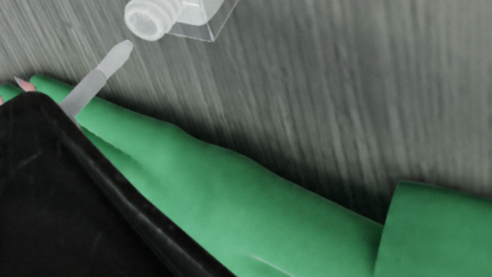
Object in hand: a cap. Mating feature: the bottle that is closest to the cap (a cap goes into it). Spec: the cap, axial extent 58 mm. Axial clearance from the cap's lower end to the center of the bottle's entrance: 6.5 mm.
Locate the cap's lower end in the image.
(129, 44)

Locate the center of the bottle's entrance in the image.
(142, 25)

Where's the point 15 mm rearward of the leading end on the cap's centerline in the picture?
(90, 85)

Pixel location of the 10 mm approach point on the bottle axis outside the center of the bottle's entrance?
(121, 53)

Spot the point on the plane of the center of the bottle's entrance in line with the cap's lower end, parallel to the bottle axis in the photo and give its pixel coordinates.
(142, 25)

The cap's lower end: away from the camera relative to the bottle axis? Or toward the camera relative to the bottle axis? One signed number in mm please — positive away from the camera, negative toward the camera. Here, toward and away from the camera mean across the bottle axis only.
+0.2
